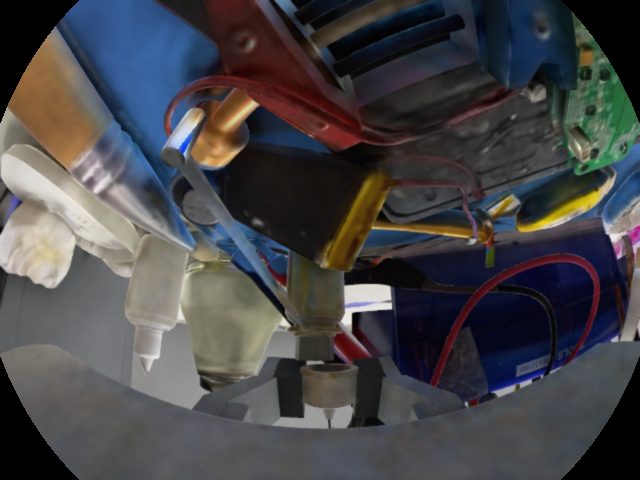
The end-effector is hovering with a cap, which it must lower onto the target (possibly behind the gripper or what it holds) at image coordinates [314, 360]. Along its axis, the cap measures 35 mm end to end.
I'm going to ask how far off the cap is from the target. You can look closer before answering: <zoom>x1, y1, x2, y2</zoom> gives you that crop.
<zoom>260, 320, 400, 460</zoom>
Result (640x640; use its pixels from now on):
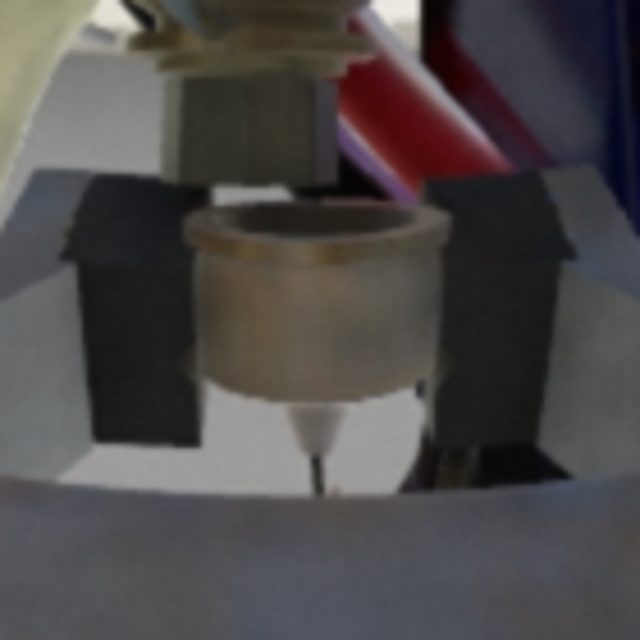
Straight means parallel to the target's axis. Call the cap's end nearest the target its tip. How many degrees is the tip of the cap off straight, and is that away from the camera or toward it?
5°, toward the camera
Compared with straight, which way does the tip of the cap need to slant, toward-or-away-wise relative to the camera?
Away from the camera
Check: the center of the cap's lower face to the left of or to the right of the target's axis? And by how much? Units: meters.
right, 0.0051 m
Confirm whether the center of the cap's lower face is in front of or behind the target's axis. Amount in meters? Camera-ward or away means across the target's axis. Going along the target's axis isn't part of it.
Can't tell exactly from this view: probably between 0.0230 m in front and 0.0070 m behind. A closer look or another angle would help.
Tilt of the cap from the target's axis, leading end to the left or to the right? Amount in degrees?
0 degrees
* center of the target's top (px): [249, 183]
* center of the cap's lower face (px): [316, 218]
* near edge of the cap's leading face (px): [320, 242]
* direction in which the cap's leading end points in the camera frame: [0.00, -0.93, 0.37]
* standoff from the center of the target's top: 0.0025 m
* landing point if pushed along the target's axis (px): [316, 185]
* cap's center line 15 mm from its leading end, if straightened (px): [315, 407]
